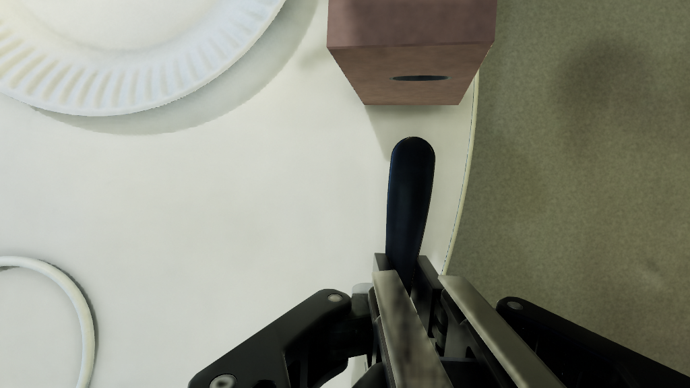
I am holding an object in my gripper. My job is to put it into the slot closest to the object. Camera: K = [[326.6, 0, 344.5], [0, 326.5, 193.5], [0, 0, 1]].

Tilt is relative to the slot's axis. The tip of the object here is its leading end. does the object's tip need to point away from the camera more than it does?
yes

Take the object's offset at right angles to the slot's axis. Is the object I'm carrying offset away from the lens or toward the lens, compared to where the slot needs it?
It's offset away from the lens.

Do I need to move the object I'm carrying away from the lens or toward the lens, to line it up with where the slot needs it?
I need to move it toward the lens.

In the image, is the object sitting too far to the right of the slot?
No

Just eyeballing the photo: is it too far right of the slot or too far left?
It's too far left.

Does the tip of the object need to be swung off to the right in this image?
No.
